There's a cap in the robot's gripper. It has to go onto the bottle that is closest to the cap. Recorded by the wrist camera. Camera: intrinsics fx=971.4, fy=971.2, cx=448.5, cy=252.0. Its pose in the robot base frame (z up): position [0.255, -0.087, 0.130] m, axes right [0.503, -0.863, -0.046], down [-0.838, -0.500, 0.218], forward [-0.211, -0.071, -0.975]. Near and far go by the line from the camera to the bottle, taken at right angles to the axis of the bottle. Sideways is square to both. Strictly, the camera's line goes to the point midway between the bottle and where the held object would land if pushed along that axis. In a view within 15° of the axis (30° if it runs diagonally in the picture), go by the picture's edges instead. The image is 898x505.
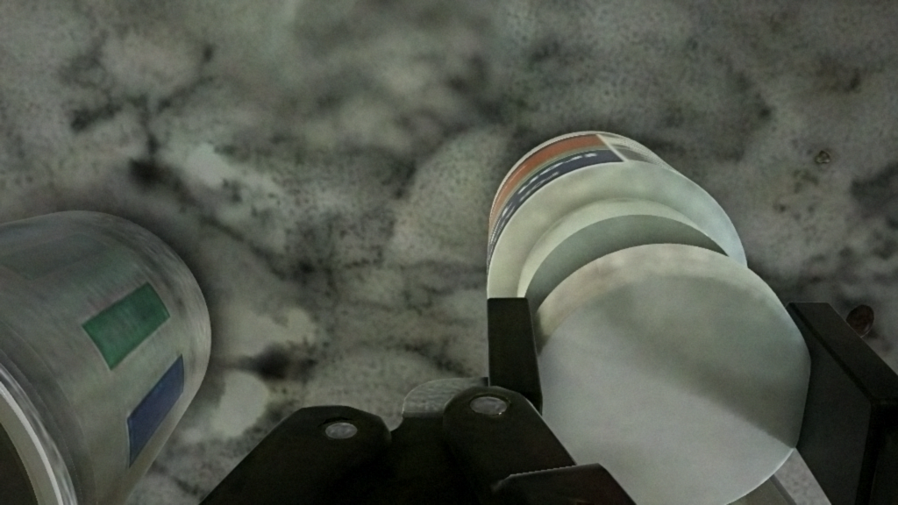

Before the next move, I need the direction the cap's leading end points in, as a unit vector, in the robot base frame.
[0.15, 0.10, -0.98]

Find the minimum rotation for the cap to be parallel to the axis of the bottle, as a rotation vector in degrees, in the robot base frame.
[-6, 9, 0]

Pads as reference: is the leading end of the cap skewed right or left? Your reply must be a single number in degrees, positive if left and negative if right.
-1

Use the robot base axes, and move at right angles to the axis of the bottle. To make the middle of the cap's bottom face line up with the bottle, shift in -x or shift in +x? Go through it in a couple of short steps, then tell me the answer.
Move right ≈ -0.1 mm, along [0.84, -0.55, 0.00]
Move away from the camera ≈ -5.6 mm, along [-0.55, -0.84, 0.00]
x: -0.1 × 0.84 + -5.6 × -0.55 = 3.0 mm
So: +x

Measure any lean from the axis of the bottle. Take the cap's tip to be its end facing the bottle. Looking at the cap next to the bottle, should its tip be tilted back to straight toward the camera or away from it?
Its tip should be tilted back away from the camera.

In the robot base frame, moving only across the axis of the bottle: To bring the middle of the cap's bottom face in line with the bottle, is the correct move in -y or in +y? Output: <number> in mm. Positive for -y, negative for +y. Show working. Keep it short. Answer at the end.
Move right ≈ -0.1 mm, along [0.84, -0.55, 0.00]
Move away from the camera ≈ -5.6 mm, along [-0.55, -0.84, 0.00]
y: -0.1 × -0.55 + -5.6 × -0.84 = 4.8 mm
So: -4.8

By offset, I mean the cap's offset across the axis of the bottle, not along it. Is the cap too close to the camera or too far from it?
Too far

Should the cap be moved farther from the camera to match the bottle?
No

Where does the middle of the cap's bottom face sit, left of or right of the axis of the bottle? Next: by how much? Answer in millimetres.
right, 0.1 mm

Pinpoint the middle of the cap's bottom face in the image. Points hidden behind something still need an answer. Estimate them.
(655, 369)

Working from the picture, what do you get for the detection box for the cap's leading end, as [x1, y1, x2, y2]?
[519, 243, 795, 482]

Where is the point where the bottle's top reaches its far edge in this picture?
(682, 427)

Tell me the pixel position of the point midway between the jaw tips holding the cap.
(649, 347)

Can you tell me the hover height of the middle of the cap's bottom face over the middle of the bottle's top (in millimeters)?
7.1 mm

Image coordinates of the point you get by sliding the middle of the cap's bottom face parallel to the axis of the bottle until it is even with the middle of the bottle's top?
(649, 355)

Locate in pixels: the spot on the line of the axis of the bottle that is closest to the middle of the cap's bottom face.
(641, 341)
